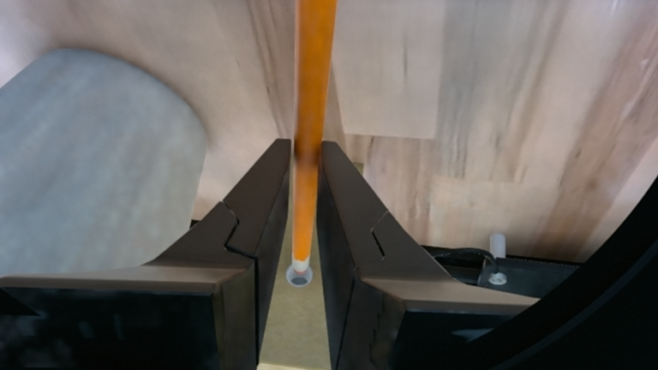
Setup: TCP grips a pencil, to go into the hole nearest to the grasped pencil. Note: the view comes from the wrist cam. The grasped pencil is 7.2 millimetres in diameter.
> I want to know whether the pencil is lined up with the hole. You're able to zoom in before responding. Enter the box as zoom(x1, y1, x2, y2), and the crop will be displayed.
zoom(240, 220, 340, 320)
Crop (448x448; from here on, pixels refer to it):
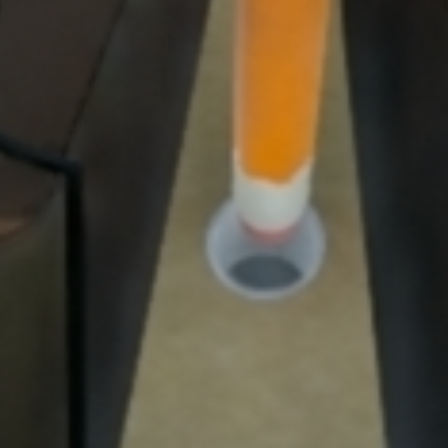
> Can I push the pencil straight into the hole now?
Not yet. Tilt the pencil's tail end 4° to the far side, pivoting on its leading end. Move the pencil 1.7 mm to the near side. Then guide it straight in.
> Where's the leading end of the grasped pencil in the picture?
(269, 214)
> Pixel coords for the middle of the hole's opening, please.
(265, 241)
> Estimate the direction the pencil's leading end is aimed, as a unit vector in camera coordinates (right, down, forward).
[-0.07, 0.47, 0.88]
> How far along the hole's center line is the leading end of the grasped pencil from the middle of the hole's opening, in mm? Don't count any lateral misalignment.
2.8 mm
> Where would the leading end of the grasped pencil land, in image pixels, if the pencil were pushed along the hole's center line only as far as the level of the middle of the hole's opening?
(268, 225)
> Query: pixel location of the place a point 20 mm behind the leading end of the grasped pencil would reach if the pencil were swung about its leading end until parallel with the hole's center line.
(273, 128)
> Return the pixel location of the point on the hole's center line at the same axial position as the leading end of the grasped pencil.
(266, 231)
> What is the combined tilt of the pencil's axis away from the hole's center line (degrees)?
5
